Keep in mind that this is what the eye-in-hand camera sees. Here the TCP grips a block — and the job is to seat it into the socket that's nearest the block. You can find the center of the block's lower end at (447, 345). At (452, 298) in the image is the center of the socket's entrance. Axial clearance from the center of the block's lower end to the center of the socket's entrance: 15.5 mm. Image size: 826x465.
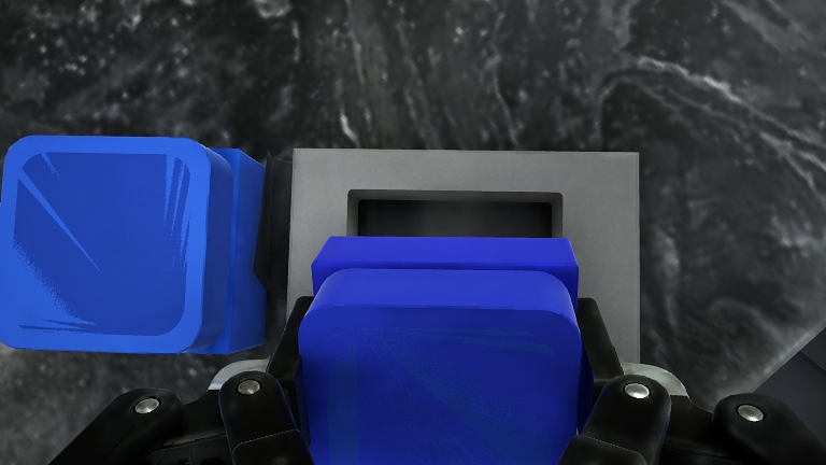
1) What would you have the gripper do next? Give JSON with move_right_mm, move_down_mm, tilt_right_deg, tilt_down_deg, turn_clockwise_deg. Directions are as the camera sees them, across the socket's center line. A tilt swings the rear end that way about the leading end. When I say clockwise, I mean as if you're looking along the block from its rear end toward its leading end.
{"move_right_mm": 1.3, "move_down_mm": -12.6, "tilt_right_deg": 3, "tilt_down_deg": -24, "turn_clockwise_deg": 1}
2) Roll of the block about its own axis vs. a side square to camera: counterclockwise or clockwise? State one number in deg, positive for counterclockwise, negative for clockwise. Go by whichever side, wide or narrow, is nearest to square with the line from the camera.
6.1
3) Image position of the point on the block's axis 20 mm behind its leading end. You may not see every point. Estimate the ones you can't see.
(443, 384)
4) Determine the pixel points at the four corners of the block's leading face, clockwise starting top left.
(326, 235), (570, 237), (559, 446), (341, 438)
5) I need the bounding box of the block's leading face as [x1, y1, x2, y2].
[326, 235, 570, 446]
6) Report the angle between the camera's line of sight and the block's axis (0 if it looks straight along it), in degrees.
28.9
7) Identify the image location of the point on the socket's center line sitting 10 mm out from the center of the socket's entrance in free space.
(452, 298)
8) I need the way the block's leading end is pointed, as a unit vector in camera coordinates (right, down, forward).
[0.10, -0.33, 0.94]
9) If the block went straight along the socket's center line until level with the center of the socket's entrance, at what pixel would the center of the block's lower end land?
(448, 341)
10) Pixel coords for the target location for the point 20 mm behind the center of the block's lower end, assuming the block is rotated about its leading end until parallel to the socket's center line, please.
(446, 351)
